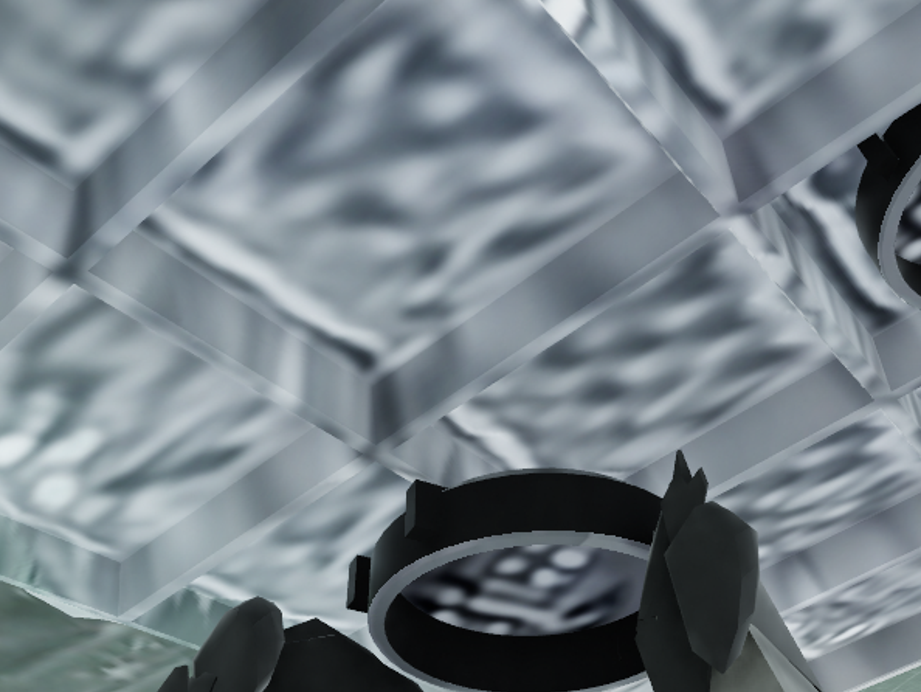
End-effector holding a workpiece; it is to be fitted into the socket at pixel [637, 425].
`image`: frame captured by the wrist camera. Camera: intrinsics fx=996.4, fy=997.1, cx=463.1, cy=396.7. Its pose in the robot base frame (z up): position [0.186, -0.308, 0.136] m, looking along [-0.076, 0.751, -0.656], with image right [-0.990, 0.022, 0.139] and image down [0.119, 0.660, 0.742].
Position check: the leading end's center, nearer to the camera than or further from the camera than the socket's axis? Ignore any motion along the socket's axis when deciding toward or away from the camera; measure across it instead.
Nearer

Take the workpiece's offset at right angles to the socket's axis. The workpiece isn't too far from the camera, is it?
No, it isn't.

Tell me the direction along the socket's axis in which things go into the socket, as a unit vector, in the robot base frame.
[0.00, 0.00, -1.00]

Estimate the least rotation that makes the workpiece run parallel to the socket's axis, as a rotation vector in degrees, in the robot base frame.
[1, -7, 0]

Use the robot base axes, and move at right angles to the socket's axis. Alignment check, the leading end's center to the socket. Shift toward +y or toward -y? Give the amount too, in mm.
10 mm +y

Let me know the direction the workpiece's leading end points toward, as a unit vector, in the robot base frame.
[-0.13, -0.01, -0.99]
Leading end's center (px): [534, 552]
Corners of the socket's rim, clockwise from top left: [387, 452], [731, 226], [875, 399], [572, 563]
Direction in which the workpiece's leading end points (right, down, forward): [-0.01, -0.76, 0.65]
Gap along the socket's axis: 28 mm
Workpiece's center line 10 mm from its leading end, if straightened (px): [548, 613]
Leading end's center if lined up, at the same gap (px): [684, 566]
